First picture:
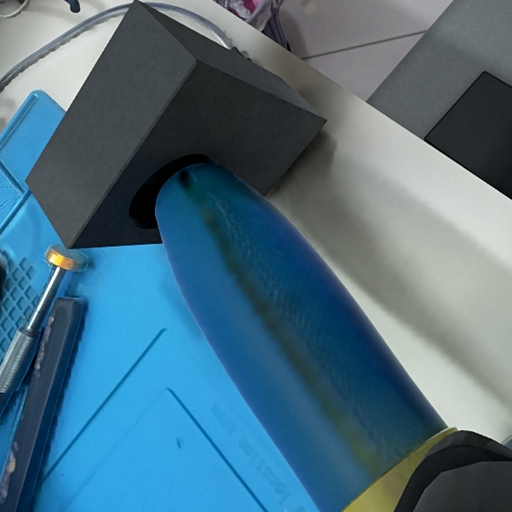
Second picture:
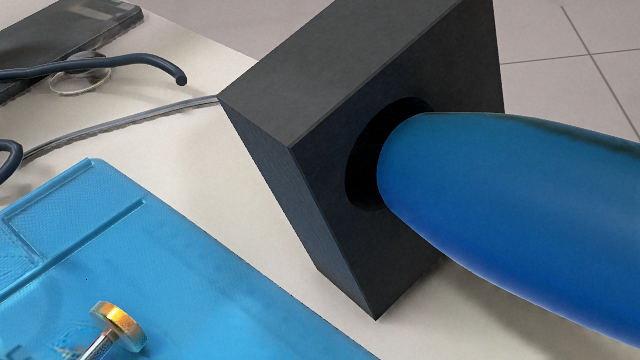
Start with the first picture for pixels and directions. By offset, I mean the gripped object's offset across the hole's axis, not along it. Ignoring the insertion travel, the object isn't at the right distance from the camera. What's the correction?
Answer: Bring it closer to the camera.
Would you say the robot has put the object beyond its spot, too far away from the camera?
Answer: Yes
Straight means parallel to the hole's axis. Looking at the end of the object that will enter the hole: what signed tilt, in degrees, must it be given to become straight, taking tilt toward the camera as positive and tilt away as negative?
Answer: 13°
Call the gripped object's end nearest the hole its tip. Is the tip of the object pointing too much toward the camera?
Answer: No
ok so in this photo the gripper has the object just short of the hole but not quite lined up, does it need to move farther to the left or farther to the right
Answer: farther to the left
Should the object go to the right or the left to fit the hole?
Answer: It should go to the left.
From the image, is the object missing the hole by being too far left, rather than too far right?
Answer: No
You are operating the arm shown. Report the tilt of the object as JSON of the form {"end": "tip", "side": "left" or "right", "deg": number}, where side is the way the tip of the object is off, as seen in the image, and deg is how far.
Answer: {"end": "tip", "side": "right", "deg": 3}
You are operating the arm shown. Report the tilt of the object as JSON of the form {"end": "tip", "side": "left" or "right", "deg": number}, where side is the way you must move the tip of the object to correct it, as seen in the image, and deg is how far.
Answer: {"end": "tip", "side": "left", "deg": 3}
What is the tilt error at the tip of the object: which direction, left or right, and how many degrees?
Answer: Right, 3°
